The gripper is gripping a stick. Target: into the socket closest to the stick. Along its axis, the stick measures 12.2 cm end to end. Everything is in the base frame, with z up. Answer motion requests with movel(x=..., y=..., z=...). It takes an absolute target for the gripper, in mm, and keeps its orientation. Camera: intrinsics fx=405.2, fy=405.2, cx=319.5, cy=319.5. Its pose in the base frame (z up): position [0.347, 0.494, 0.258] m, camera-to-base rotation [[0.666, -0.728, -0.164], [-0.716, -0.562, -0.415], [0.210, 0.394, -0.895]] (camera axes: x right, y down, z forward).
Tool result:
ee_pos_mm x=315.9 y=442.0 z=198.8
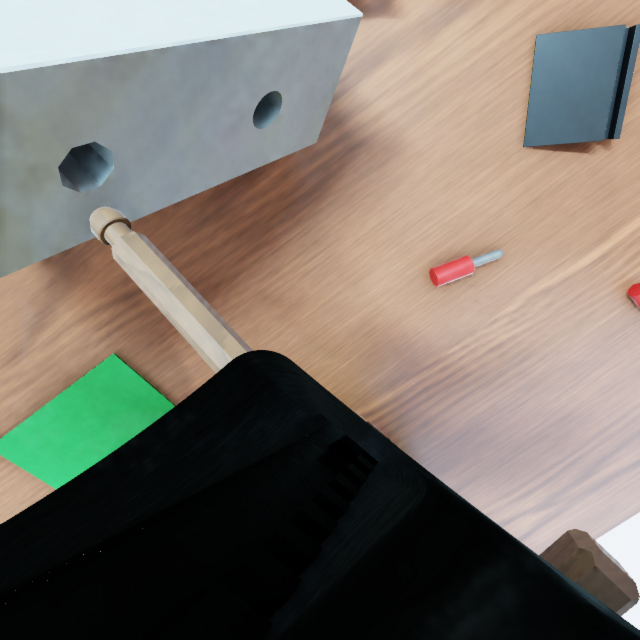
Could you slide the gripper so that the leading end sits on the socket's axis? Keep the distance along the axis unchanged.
movel(x=320.1, y=439.0, z=194.3)
